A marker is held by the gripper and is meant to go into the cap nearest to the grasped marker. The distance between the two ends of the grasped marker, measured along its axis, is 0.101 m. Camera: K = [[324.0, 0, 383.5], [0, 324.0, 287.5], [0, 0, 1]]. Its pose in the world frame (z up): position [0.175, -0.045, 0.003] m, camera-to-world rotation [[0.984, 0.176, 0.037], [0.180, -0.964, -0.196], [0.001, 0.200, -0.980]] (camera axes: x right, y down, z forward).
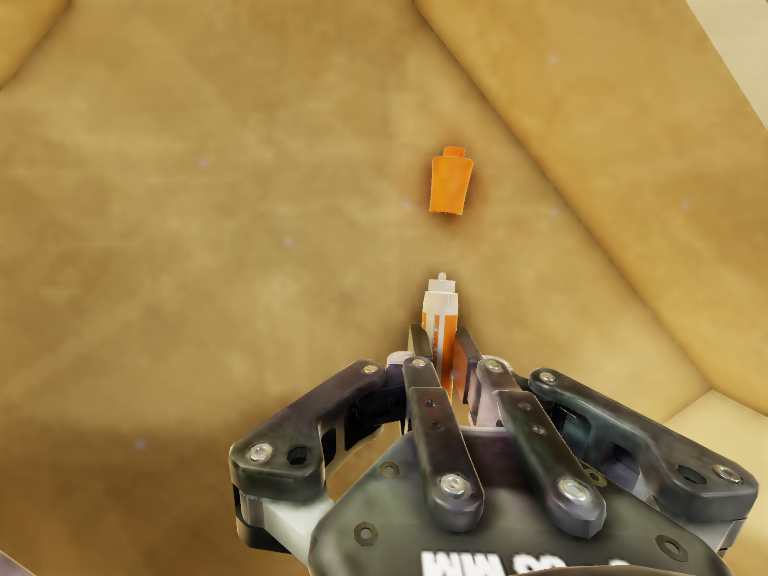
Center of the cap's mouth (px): (445, 212)
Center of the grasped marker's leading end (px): (442, 272)
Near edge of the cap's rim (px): (445, 212)
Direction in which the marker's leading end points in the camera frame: [0.06, -1.00, -0.06]
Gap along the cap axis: 0.0285 m
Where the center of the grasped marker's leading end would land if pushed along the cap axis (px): (451, 213)
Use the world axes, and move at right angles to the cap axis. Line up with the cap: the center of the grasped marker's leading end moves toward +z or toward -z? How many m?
Hard to tell from this view: somewhere between 0.0050 m -z and 0.0060 m +z. A closer look or another angle would help.
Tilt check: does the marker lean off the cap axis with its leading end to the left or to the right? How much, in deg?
Left, 4.3°
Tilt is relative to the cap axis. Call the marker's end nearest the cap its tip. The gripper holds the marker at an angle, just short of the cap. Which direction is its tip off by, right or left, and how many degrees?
Left, 4.3 degrees
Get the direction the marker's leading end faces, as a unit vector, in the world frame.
[-0.12, 0.98, -0.14]
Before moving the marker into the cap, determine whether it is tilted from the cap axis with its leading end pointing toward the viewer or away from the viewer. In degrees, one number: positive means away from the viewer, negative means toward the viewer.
7.6
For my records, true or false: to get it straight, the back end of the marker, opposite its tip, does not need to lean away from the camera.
False
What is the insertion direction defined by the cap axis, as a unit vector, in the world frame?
[-0.07, 1.00, 0.00]
